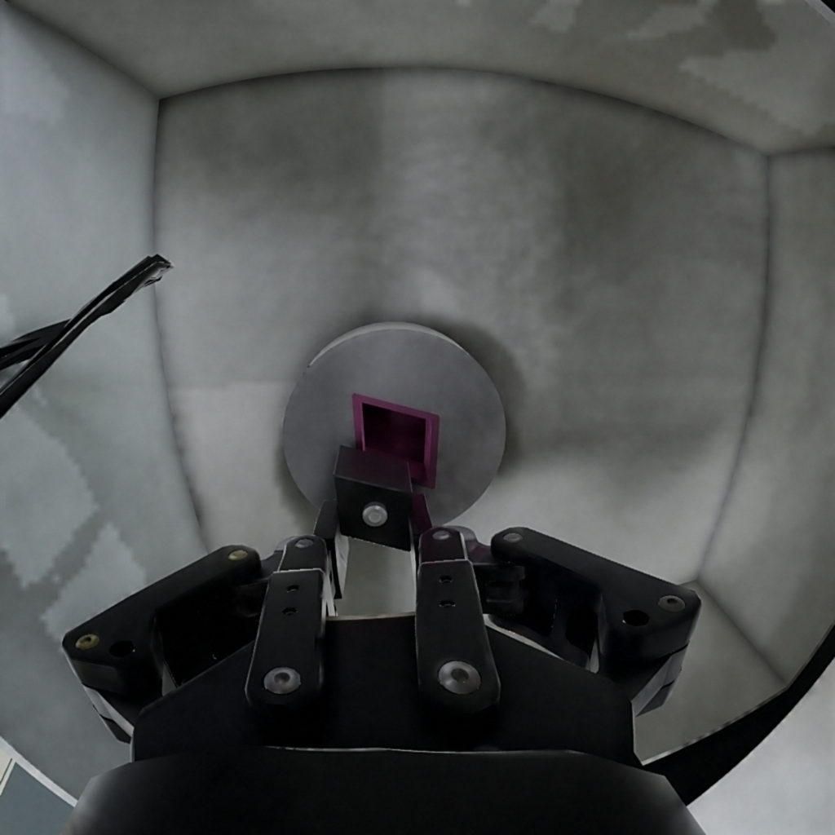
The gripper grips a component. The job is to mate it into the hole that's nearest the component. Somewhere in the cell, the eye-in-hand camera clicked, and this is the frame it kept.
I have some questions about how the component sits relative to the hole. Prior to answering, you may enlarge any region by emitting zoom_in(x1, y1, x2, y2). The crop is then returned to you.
zoom_in(300, 360, 520, 580)
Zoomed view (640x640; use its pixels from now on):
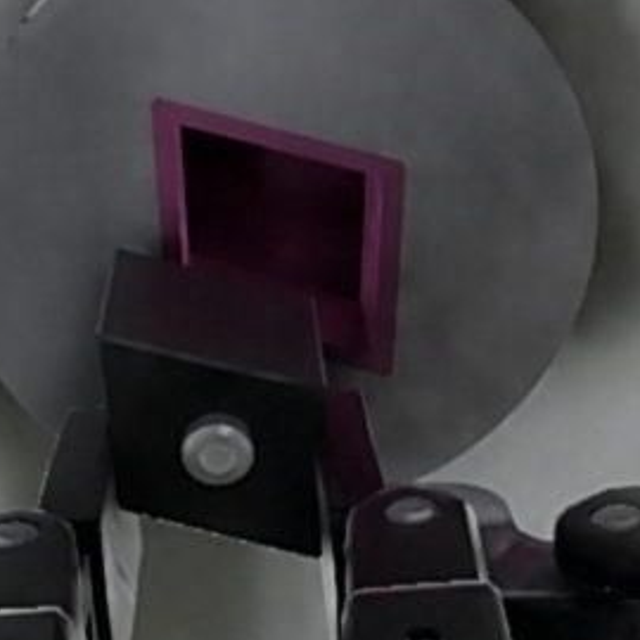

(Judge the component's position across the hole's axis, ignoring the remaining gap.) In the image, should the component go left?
No

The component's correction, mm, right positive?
9.0 mm

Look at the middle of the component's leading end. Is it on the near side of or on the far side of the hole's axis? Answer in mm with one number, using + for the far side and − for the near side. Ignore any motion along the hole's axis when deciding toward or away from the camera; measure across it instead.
13.6

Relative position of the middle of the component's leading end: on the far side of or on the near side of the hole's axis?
Far side

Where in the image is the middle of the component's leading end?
(214, 355)

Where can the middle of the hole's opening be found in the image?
(277, 245)

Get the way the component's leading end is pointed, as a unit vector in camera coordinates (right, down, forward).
[-0.09, -0.32, 0.94]

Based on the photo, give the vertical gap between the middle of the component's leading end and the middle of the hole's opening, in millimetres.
4.2

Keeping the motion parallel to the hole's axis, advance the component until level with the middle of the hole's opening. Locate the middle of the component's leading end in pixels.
(214, 340)

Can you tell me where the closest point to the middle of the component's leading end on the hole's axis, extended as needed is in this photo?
(278, 258)
